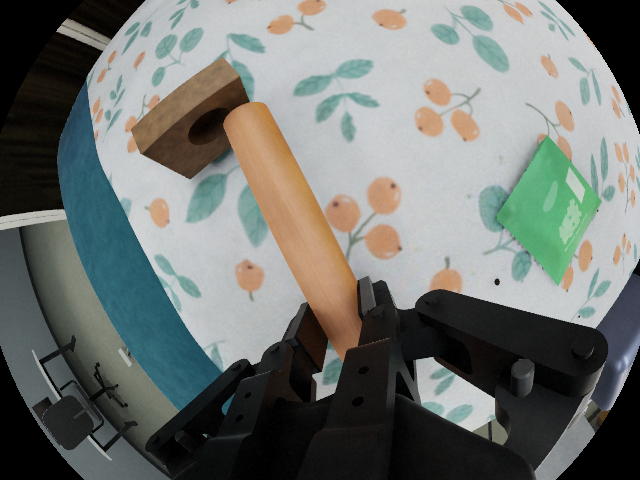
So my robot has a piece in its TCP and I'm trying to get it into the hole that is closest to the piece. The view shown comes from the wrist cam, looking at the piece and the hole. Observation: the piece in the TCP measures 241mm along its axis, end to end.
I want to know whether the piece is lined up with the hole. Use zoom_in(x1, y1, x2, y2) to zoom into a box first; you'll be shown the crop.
zoom_in(150, 30, 370, 250)
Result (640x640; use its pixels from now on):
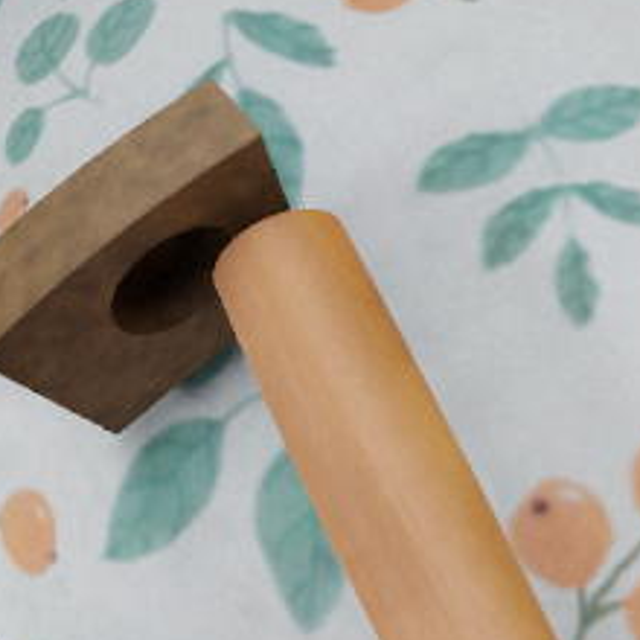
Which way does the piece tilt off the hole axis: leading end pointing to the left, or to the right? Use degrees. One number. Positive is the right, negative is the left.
9.8
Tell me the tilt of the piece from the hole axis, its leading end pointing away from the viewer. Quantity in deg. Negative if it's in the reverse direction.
-1.5
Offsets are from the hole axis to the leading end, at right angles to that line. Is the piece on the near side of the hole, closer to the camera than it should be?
No
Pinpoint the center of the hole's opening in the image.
(176, 282)
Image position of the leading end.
(277, 250)
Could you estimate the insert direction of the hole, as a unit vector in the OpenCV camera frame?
[-0.59, -0.80, -0.03]
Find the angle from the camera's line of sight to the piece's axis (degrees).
57.7°
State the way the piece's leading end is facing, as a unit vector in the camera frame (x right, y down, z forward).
[-0.45, -0.89, -0.06]
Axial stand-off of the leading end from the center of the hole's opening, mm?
4.8 mm
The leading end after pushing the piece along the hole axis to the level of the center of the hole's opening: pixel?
(265, 235)
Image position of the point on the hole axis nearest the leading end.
(188, 298)
